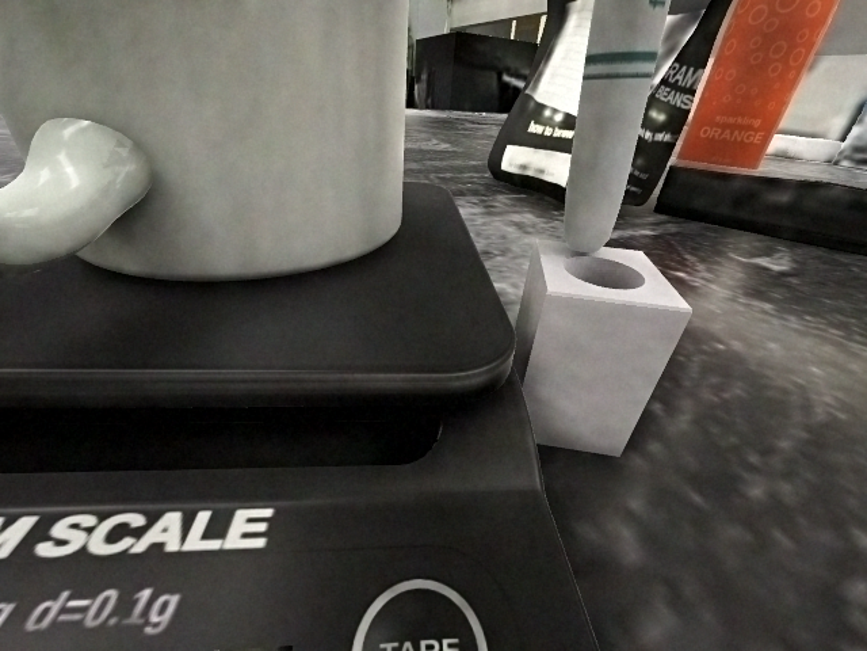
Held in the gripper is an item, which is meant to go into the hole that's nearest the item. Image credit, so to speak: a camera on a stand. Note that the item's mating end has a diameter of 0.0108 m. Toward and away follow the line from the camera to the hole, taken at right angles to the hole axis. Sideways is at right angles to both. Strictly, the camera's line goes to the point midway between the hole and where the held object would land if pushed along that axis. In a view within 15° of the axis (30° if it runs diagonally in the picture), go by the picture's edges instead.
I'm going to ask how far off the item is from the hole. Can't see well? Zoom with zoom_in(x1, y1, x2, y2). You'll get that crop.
zoom_in(450, 50, 780, 380)
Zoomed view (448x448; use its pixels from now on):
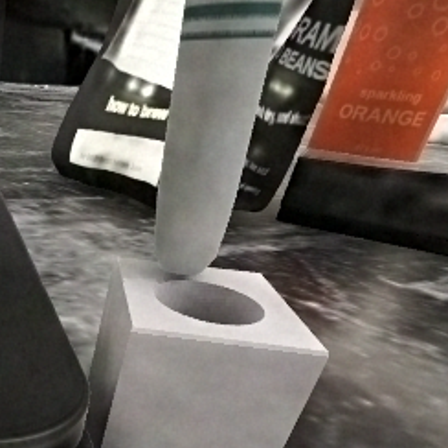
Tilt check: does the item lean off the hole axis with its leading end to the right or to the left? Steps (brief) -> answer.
Leading end at (181, 271)
20 mm back along its center line: (208, 127)
If it were straight, that would be at (223, 127)
The difference has a component of 14.1 px to the left
At about 7.98 px/mm, that's 14.1 / 7.98 = 1.8 mm
Its back end leans asin(1.8 / 20) = 5° that way, so its leading end points to the right
Final answer: right
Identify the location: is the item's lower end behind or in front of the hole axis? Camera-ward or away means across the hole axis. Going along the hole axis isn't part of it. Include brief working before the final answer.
Leading end at (181, 271), hole at (207, 300)
Gap along the axis ≈ 1.0 mm
Pushed straight in, it lands at (179, 277)
Its miss has a component of 16.4 px away from the viewer
Scale that way ≈ 2.38 px/mm
Offset = 16.4 / 2.38 = 6.9 mm
Final answer: behind
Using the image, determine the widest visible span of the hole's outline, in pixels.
113 px
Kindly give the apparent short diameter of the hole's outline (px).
38 px
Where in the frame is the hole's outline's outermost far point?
(211, 283)
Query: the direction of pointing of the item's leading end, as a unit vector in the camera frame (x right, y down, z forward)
[0.02, 0.85, 0.52]
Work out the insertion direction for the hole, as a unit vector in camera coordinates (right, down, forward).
[-0.07, 0.84, 0.54]
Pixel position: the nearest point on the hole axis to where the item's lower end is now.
(210, 294)
